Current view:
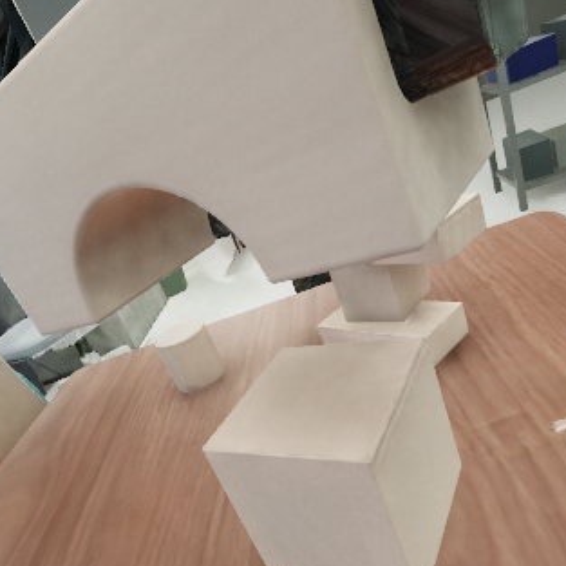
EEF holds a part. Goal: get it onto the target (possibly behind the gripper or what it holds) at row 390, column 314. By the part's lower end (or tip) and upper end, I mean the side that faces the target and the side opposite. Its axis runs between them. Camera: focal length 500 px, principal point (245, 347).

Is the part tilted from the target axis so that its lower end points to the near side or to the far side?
Near side

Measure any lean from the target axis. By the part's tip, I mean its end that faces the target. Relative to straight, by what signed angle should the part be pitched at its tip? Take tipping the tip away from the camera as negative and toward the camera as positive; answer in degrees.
-3°

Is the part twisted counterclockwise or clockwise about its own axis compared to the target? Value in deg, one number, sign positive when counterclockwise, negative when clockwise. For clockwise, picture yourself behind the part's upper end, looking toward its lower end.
-2

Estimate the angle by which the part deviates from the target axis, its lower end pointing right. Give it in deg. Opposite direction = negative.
2

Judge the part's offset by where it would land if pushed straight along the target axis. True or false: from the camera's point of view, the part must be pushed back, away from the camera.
True

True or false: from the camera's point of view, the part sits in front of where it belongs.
True

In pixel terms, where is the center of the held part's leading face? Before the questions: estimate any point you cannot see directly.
(234, 259)

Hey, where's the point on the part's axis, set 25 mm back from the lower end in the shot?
(146, 67)

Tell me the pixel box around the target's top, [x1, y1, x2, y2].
[197, 333, 428, 462]

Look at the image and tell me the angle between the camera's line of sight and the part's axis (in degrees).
79°

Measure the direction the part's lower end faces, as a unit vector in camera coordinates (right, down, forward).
[0.41, 0.84, 0.35]

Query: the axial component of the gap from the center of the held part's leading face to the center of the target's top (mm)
26.1 mm

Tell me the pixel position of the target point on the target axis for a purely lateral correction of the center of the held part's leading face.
(255, 243)

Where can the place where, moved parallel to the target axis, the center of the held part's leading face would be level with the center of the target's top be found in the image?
(299, 410)

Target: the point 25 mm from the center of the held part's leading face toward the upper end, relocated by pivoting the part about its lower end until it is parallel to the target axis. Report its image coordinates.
(150, 63)
